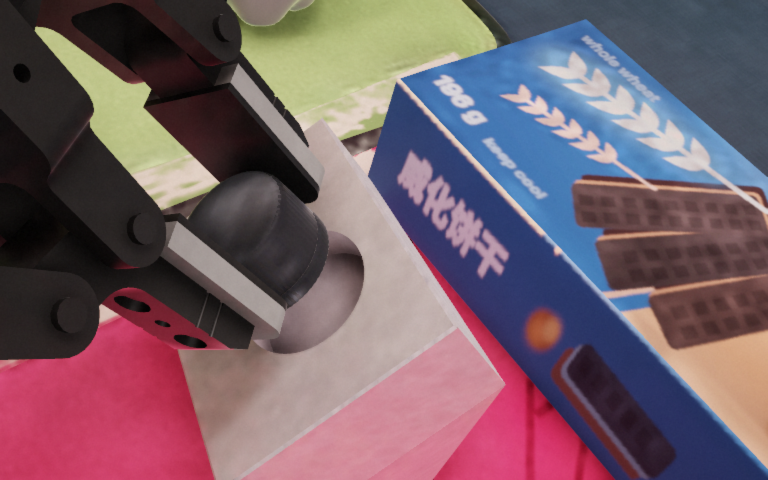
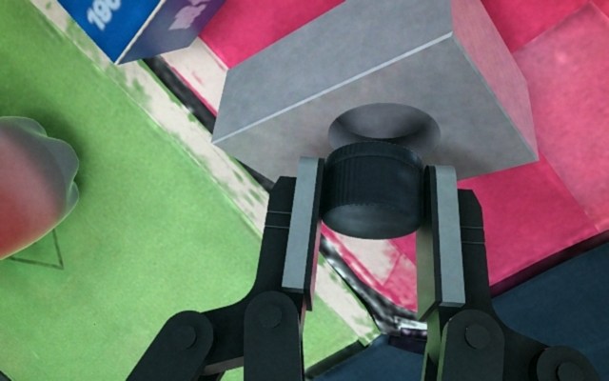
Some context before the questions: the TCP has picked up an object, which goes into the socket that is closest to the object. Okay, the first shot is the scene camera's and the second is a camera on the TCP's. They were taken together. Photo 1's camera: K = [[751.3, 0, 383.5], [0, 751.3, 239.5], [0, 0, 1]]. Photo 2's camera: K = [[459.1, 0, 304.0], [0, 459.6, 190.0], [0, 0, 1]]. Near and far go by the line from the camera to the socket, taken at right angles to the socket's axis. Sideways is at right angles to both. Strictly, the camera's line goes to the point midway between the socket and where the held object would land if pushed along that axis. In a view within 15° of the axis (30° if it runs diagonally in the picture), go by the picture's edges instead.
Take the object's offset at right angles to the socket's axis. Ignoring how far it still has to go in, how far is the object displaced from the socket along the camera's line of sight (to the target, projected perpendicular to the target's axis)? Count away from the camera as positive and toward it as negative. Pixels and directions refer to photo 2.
+2.1 mm

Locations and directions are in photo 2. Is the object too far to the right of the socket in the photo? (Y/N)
N

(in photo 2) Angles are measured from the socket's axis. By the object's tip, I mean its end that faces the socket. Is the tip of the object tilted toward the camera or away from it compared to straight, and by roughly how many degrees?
Toward the camera, 3°
